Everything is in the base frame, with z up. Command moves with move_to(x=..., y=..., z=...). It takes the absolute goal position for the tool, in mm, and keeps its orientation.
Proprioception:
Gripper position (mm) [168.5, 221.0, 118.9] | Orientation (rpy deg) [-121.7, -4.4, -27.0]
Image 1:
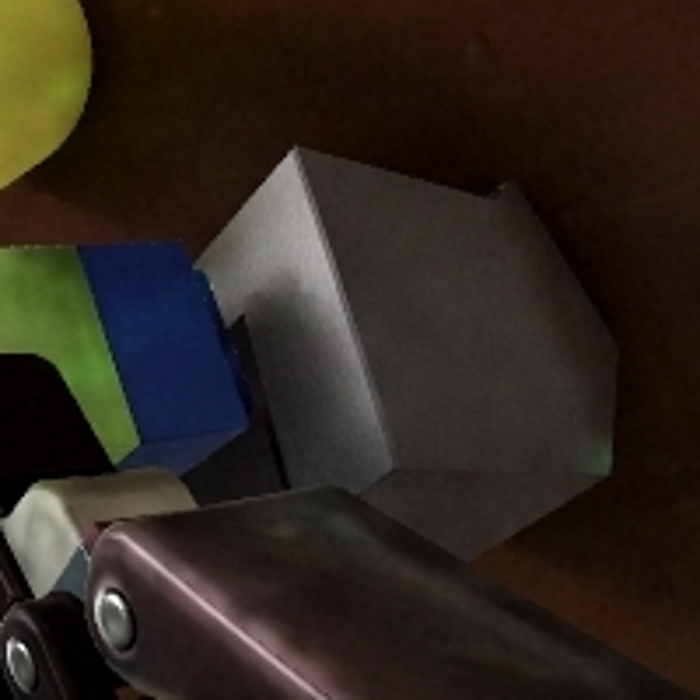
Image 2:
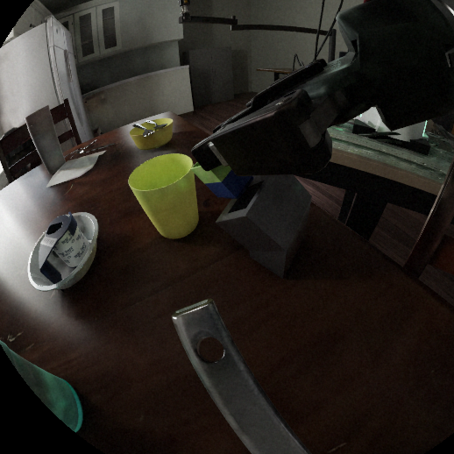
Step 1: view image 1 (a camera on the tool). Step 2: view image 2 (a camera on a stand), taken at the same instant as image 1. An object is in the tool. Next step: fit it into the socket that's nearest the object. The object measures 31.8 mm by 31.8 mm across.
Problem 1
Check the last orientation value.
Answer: [-121.7, -4.4, -27.0]

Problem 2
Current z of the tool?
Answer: 118.9
